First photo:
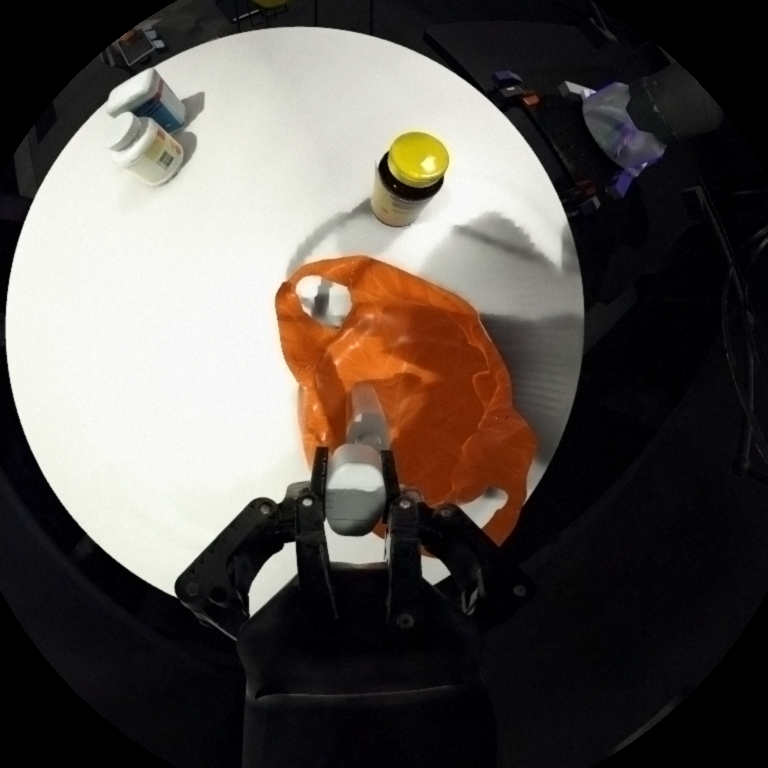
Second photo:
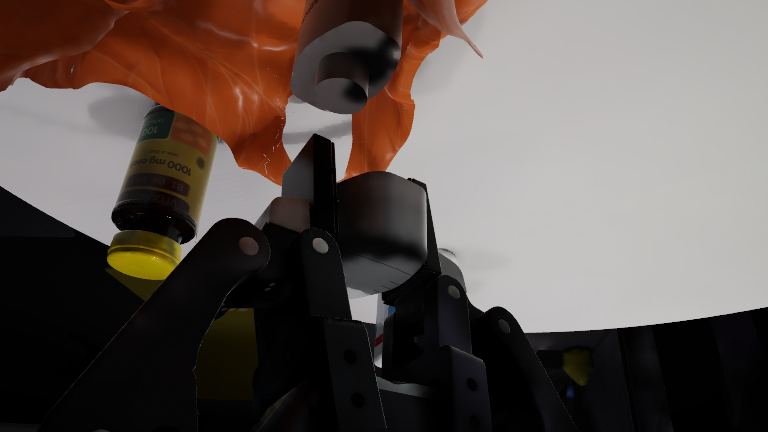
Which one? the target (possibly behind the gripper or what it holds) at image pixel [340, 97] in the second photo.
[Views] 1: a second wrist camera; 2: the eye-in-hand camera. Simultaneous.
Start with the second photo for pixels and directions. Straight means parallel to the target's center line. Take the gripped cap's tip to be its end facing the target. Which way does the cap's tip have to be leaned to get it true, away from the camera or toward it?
Toward

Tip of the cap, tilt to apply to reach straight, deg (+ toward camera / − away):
2°

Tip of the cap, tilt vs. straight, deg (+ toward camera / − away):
-2°

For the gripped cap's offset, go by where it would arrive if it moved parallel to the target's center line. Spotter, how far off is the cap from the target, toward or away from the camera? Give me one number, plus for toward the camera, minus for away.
-6.1 mm

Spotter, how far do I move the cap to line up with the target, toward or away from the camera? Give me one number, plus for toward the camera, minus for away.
+6.1 mm

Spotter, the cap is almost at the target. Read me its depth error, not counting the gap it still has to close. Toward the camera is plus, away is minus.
-6.1 mm

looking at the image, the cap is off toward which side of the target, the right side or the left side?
the right side

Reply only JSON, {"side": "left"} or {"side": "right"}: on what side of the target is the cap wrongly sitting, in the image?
{"side": "right"}
